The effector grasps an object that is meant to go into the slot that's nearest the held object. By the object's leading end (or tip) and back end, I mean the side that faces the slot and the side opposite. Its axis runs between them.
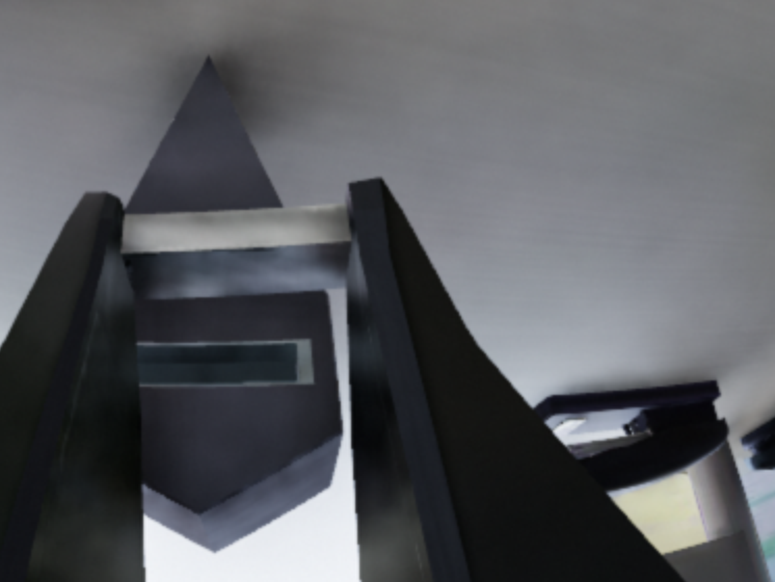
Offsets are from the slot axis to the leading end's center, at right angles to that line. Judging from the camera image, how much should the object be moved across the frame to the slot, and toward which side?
8.2 mm toward the left
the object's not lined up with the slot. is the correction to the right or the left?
to the left
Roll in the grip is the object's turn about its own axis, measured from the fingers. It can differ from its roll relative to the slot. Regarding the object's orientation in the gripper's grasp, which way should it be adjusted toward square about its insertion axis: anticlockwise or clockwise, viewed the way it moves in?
Clockwise
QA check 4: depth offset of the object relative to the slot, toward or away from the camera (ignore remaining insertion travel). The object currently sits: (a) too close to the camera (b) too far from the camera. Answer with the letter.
b
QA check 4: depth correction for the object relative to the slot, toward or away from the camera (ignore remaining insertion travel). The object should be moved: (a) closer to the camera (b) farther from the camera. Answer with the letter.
a
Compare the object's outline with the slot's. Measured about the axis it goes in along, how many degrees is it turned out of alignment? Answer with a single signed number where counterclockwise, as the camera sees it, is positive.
+2 degrees
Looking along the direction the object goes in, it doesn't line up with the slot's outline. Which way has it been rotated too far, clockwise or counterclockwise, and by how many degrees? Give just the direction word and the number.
counterclockwise 2
